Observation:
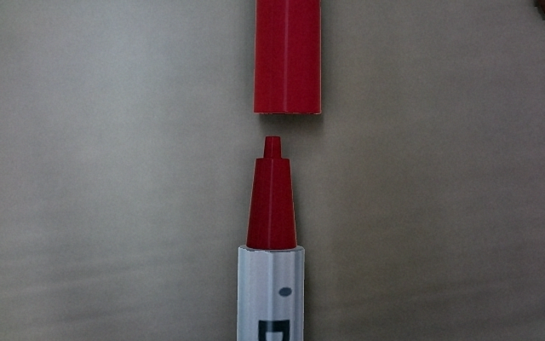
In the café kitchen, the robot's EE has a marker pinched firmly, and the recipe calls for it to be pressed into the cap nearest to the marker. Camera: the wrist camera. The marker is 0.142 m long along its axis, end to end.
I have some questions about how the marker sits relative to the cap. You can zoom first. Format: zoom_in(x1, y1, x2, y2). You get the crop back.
zoom_in(220, 40, 410, 230)
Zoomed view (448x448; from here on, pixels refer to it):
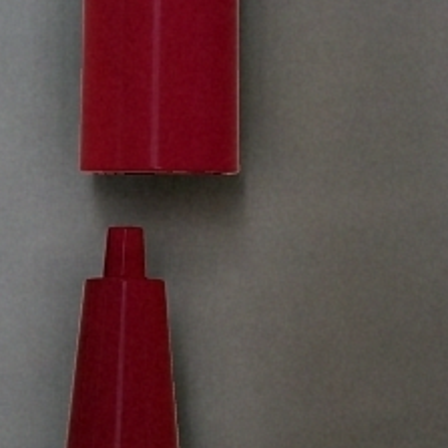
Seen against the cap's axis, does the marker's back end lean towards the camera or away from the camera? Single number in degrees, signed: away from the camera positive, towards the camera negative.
-6
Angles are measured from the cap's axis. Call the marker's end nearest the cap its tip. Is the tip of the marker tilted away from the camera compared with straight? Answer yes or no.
yes
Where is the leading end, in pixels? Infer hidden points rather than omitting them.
(125, 227)
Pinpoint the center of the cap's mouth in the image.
(159, 173)
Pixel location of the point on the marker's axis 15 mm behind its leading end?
(123, 379)
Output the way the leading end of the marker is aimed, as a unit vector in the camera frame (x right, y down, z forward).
[0.01, -1.00, 0.02]
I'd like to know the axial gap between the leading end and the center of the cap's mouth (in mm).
6 mm
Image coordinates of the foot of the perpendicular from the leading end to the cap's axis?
(158, 226)
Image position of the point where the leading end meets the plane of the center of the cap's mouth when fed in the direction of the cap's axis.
(125, 171)
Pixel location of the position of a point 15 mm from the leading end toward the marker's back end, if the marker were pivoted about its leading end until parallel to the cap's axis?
(124, 378)
